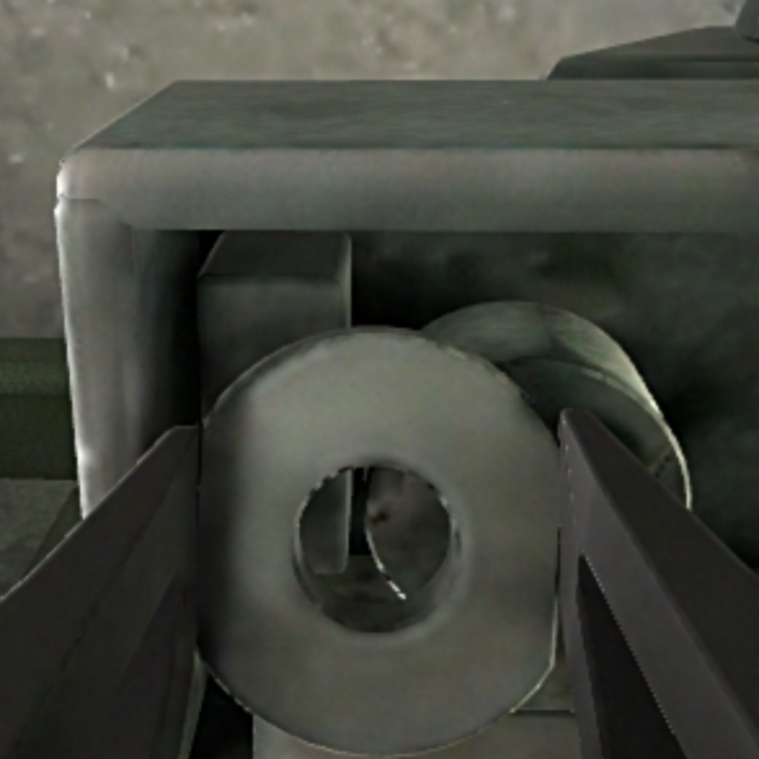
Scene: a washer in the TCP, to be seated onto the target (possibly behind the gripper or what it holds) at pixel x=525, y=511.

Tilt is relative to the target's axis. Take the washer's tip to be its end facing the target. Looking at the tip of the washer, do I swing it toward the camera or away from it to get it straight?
Toward
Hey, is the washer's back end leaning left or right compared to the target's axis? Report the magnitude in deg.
right, 2.0 degrees
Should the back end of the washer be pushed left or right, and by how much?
Left, 2.0°
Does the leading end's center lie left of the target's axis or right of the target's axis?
left
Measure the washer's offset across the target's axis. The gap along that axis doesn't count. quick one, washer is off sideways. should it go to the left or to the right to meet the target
to the right
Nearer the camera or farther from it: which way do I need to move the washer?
Farther from it.
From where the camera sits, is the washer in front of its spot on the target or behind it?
in front
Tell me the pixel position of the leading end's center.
[374, 526]
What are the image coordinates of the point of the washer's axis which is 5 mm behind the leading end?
[374, 540]
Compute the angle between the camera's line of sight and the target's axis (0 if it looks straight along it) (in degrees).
33.2 degrees
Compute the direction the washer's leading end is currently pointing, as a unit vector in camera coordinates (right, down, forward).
[0.06, -0.01, 1.00]
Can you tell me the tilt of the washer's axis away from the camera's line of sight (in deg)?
17.8 degrees
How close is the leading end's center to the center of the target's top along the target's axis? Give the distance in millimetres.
9.2 mm
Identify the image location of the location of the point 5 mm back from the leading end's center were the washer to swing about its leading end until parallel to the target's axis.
[374, 552]
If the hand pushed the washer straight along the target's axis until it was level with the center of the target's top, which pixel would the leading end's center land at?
[375, 483]
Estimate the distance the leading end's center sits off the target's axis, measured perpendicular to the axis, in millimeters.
18.9 mm
